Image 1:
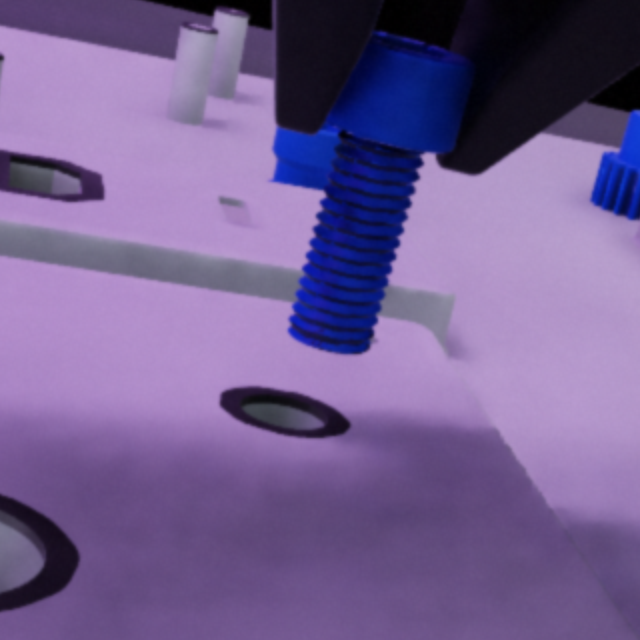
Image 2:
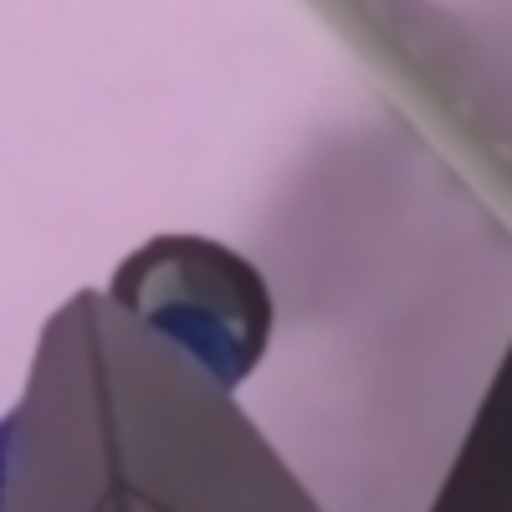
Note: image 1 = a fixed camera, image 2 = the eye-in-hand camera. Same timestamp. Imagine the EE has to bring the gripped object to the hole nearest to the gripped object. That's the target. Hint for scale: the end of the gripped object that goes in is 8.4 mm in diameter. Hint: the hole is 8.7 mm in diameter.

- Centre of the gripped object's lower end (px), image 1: [328, 339]
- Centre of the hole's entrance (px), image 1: [284, 411]
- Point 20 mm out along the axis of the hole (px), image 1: [325, 214]
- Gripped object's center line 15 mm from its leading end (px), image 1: [366, 186]
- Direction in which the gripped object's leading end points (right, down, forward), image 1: [-0.25, 0.90, 0.37]
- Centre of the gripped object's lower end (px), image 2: [188, 355]
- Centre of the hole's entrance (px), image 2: [189, 313]
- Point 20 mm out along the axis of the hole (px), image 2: [93, 420]
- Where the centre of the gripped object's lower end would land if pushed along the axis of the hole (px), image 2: [225, 312]
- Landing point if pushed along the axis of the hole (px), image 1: [310, 421]
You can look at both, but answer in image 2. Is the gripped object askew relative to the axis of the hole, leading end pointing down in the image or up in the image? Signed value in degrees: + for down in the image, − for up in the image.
1.4
